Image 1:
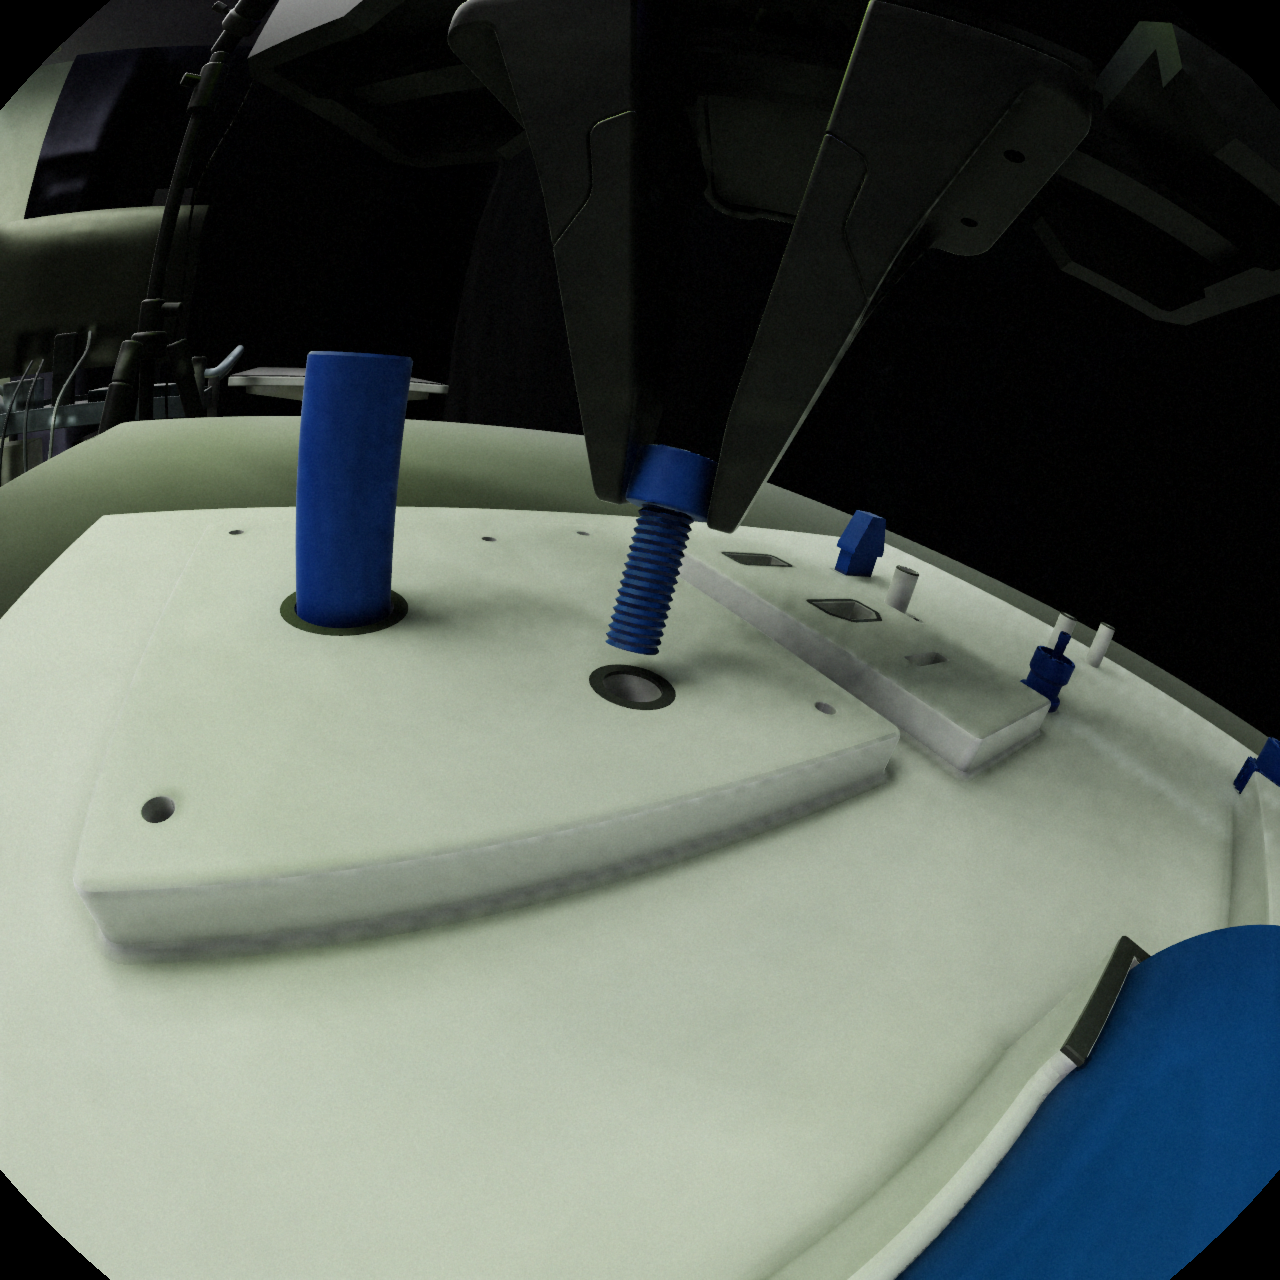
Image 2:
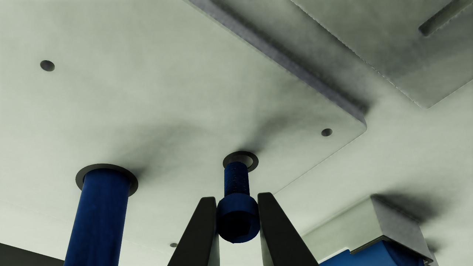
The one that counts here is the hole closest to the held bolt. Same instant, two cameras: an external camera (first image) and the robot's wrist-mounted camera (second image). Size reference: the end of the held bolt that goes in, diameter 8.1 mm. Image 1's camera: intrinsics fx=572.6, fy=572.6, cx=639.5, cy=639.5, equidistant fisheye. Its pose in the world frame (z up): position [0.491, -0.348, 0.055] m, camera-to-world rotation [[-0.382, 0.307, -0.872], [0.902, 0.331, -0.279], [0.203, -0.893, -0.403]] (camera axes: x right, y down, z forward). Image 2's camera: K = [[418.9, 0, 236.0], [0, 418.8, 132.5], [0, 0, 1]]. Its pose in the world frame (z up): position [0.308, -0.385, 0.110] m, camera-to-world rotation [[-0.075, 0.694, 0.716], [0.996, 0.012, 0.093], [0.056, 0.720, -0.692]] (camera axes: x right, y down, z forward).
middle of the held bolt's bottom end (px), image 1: [631, 647]
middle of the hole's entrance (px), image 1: [632, 685]
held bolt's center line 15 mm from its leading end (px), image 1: [658, 546]
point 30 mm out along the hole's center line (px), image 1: [679, 480]
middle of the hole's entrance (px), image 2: [240, 163]
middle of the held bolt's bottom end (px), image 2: [236, 170]
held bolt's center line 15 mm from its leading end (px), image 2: [237, 197]
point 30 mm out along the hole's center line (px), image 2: [246, 238]
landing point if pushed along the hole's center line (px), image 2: [235, 159]
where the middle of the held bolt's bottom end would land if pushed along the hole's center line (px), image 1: [625, 676]
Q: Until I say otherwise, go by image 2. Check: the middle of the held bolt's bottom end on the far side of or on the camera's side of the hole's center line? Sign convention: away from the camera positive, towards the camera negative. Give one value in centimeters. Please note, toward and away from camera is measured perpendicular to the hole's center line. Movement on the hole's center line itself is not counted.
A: -0.21
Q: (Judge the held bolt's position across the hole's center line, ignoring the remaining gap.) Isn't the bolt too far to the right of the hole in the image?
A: No
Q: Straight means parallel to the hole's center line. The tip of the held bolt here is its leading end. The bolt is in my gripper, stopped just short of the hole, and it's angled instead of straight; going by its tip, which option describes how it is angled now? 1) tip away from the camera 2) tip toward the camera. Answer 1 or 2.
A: 1
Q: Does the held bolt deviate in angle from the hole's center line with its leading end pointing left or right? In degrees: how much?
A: 1 degree right
